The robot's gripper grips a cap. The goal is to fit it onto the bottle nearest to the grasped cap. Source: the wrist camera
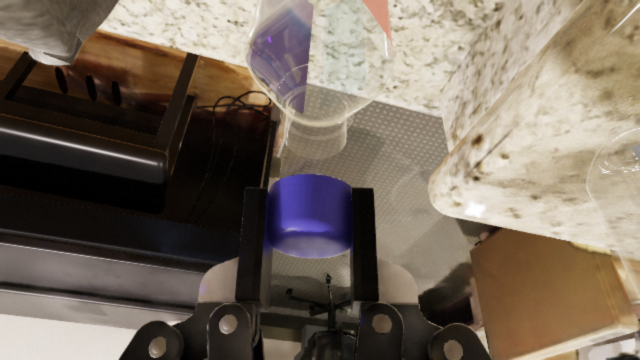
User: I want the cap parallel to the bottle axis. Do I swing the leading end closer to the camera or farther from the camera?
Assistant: Farther
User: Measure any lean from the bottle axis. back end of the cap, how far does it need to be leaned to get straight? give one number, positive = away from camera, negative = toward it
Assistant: -8°
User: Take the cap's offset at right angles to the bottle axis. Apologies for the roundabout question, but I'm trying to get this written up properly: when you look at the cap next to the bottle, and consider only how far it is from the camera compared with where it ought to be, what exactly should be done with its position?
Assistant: Move it farther from the camera
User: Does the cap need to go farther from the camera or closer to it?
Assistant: Farther from the camera, by 1.9 mm.
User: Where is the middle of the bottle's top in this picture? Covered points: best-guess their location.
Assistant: [315, 139]
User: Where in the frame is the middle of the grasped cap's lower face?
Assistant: [312, 194]
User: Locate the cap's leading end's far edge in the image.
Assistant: [311, 212]
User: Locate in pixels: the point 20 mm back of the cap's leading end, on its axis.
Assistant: [309, 247]
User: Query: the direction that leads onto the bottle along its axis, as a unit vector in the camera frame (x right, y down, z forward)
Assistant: [0.04, -0.81, 0.59]
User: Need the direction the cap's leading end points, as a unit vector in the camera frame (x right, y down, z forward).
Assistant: [0.04, -0.88, 0.48]
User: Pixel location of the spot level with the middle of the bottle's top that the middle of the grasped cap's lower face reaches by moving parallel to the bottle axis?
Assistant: [315, 136]
